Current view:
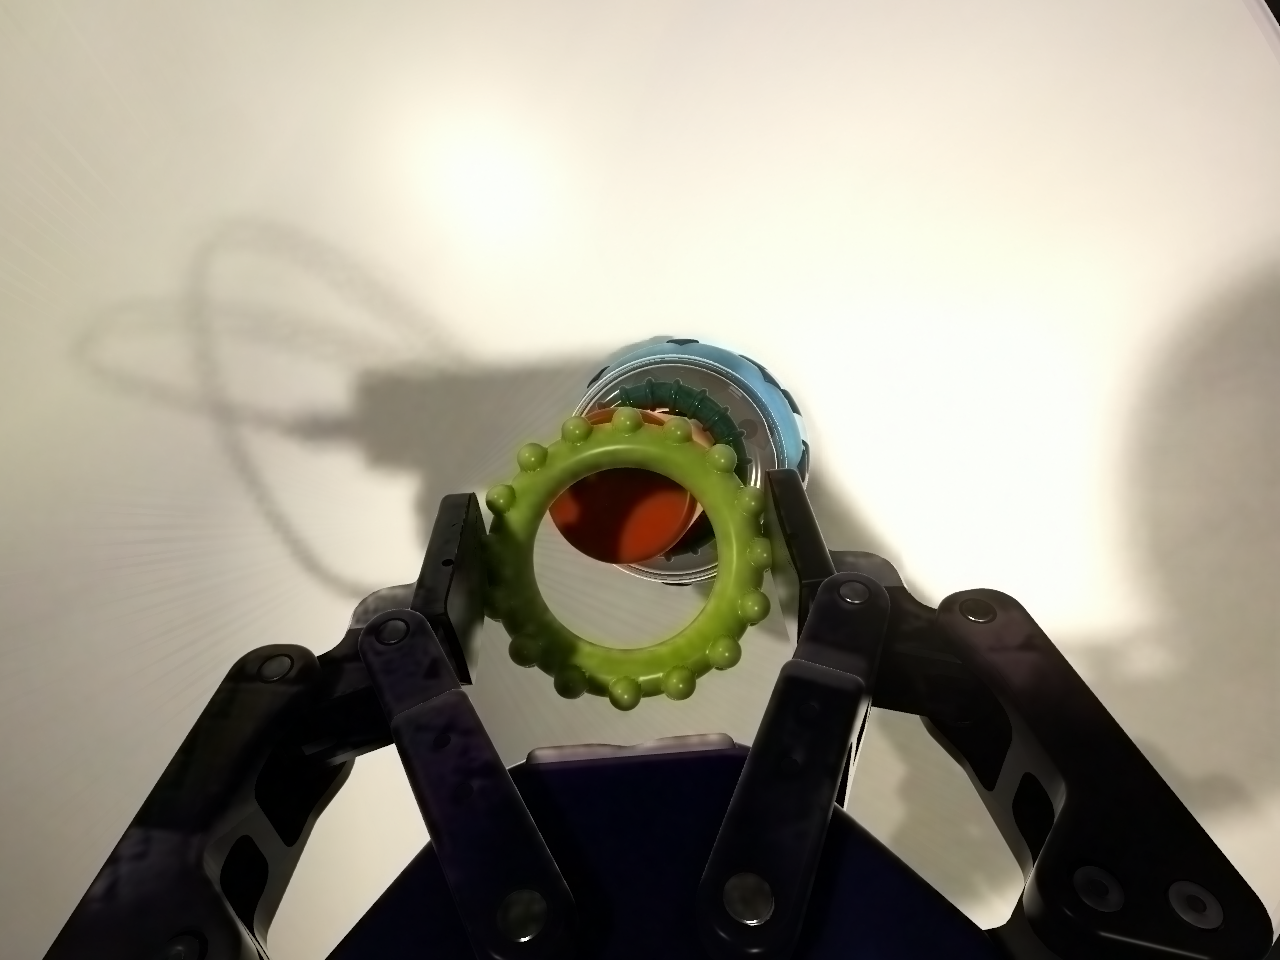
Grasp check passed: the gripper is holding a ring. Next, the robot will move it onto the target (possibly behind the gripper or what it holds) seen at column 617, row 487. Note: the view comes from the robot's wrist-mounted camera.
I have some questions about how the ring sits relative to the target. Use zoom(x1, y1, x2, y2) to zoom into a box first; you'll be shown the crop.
zoom(380, 330, 800, 750)
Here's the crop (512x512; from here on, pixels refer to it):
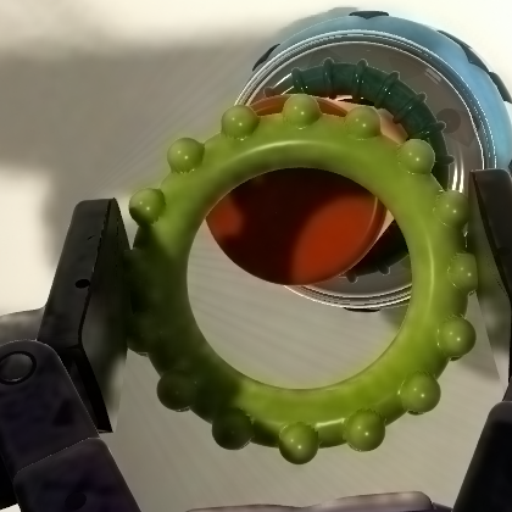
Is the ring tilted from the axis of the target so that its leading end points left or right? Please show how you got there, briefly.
Leading end at (300, 280)
10 mm back along its center line: (299, 272)
If it were straight, that would be at (289, 290)
The difference has a component of 9.0 px right
At about 5.36 px/mm, that's 9.0 / 5.36 = 1.7 mm
Its tail end leans asin(1.7 / 10) = 10° that way, so its leading end points left
Answer: Left
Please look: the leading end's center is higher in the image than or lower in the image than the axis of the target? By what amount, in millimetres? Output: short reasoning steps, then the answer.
Leading end at (300, 280), target at (289, 191)
Gap along the axis ≈ 13.2 mm
Pushed straight on, it lands at (313, 269)
Its miss has a component of 77.5 px toward the bottom of the picture
Scale that way ≈ 4.82 px/mm
Offset = 77.5 / 4.82 = 16.1 mm
Answer: Lower, 16.1 mm
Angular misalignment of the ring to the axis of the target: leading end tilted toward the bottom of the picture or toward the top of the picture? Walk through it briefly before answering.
Leading end at (300, 280)
10 mm back along its center line: (299, 272)
If it were straight, that would be at (289, 290)
The difference has a component of 17.0 px toward the top of the picture
At about 5.42 px/mm, that's 17.0 / 5.42 = 3.1 mm
Its tail end leans asin(3.1 / 10) = 18° that way, so its leading end points toward the bottom of the picture
Answer: Down
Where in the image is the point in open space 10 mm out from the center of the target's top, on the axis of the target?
(278, 195)
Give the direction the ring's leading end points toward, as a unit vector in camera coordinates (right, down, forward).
[0.01, 0.24, 0.97]
